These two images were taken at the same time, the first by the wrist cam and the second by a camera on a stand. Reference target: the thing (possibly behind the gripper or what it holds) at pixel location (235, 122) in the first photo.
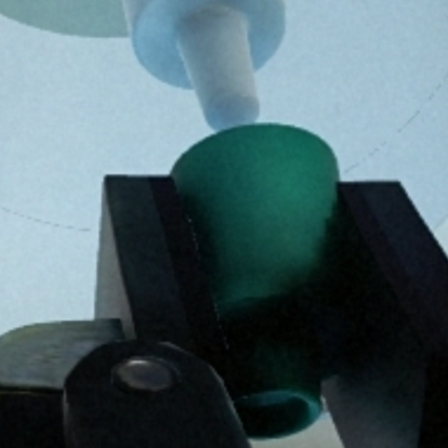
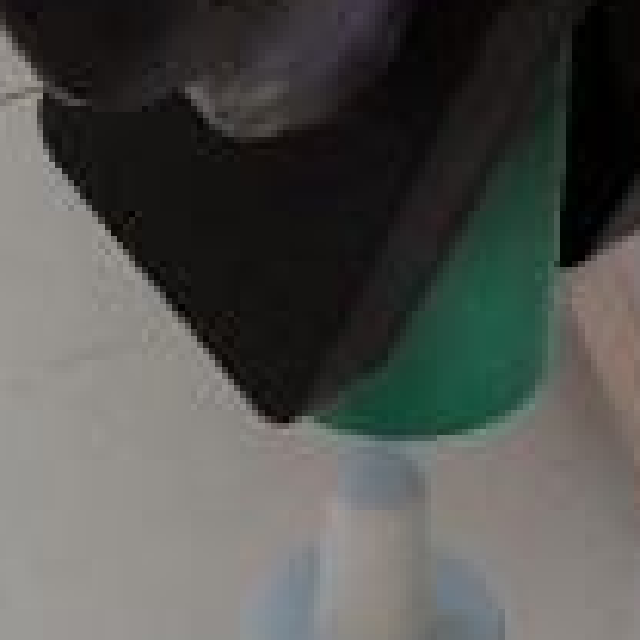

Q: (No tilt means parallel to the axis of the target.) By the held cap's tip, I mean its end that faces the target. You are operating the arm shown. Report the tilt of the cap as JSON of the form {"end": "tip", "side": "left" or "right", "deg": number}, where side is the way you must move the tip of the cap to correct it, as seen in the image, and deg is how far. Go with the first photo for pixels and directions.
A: {"end": "tip", "side": "left", "deg": 10.3}
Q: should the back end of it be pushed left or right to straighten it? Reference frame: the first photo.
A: right
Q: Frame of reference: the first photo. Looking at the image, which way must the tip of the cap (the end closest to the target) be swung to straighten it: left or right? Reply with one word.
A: left
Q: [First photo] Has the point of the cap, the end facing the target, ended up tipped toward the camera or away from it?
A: Toward the camera
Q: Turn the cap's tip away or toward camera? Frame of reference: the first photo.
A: away
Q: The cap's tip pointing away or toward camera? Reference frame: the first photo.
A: toward
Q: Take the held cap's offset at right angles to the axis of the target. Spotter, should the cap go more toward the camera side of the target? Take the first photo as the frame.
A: No
